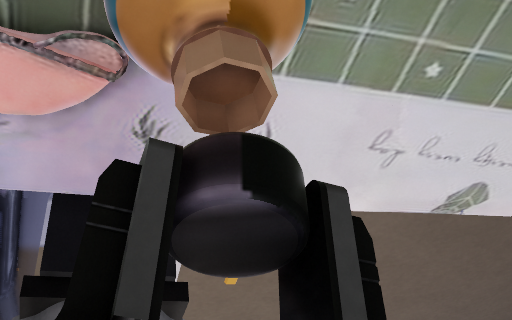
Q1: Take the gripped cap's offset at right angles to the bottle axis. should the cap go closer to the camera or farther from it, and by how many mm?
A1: closer to the camera, 5.1 mm
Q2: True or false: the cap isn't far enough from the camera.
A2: False
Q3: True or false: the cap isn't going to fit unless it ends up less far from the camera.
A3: True
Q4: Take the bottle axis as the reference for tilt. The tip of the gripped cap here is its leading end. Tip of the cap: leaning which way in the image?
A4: Right
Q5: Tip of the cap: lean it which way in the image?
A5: Left
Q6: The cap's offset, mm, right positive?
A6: -0.8 mm
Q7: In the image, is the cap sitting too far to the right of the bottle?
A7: No
